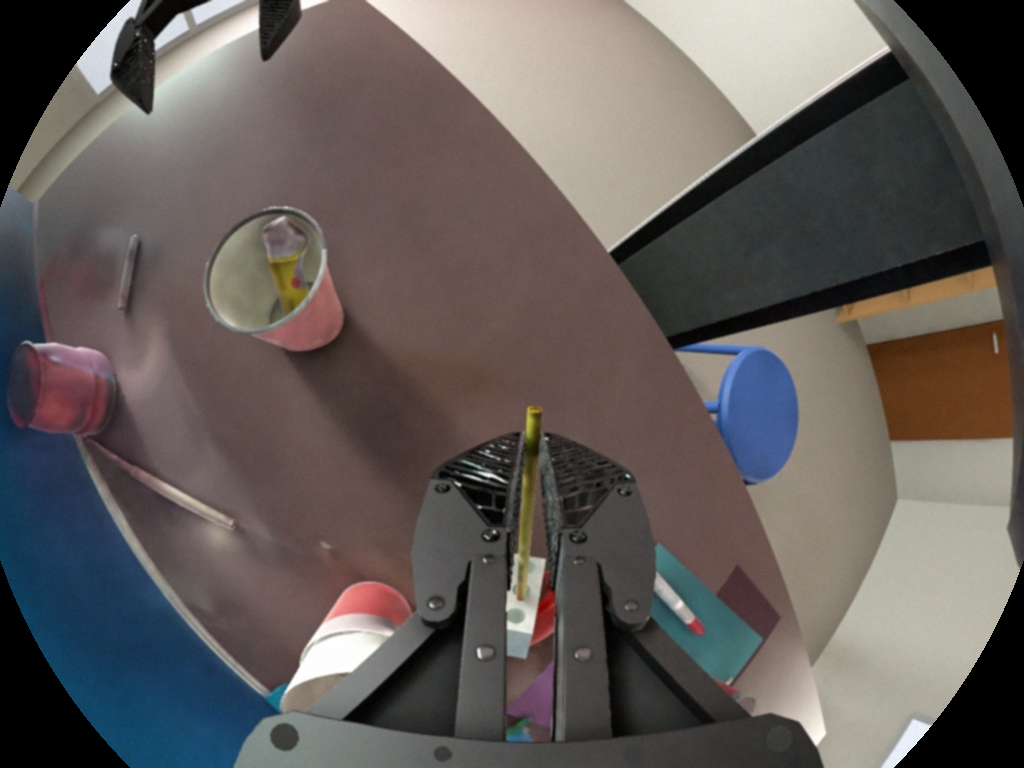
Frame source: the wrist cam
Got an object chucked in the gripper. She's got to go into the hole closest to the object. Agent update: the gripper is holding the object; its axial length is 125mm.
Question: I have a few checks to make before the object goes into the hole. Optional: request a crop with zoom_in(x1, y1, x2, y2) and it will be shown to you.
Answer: zoom_in(460, 530, 560, 630)
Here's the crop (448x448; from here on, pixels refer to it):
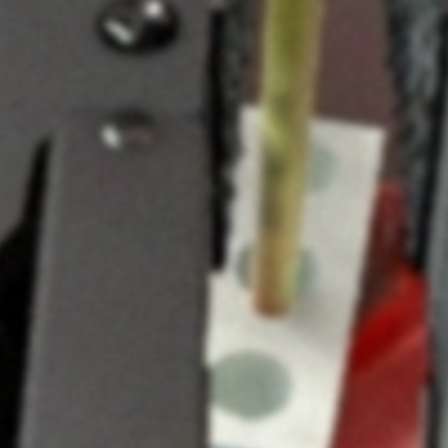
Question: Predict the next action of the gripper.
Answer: Tilt the object's back end 3° right and 2° away from the camera, pivoting on its leading end. Move the object 6.6 mm away from the camera. Then push it straight in.
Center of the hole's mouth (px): [276, 269]
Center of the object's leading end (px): [272, 302]
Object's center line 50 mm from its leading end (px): [293, 53]
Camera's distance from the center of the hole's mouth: 23.9 cm
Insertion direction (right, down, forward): [-0.09, 0.93, 0.34]
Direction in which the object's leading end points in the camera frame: [-0.03, 0.93, 0.37]
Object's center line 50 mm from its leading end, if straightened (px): [318, 45]
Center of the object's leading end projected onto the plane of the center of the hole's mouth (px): [271, 305]
